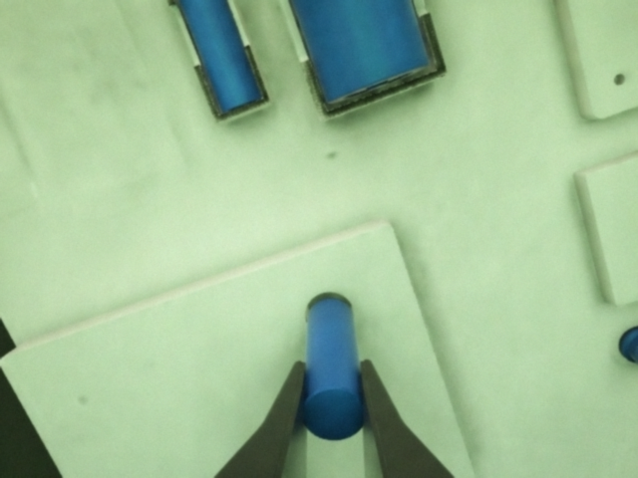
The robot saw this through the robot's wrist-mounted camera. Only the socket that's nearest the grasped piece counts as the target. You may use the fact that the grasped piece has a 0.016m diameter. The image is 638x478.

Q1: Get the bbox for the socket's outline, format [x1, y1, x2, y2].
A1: [305, 292, 353, 337]
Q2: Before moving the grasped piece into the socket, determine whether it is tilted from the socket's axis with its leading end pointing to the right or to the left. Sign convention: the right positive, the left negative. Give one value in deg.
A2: -1
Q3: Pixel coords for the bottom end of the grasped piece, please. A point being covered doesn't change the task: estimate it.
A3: [330, 318]
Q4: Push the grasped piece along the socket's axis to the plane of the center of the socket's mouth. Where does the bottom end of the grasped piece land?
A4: [330, 316]
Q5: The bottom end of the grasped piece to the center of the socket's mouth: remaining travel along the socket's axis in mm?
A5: 2 mm
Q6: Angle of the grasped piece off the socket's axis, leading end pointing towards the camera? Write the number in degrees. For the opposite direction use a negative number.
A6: 5
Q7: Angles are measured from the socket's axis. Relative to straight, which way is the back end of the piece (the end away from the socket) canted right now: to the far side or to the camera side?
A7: Far side
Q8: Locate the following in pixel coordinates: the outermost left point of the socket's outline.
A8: [305, 315]
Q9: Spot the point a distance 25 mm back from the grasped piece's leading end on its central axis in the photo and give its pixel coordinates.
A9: [332, 358]
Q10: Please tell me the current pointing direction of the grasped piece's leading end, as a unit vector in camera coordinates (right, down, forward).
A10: [0.01, -0.31, 0.95]
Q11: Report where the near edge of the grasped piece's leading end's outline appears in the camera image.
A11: [330, 297]
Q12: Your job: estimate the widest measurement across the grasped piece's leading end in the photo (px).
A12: 46
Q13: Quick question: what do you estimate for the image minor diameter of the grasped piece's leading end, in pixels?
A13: 41
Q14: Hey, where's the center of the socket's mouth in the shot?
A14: [329, 315]
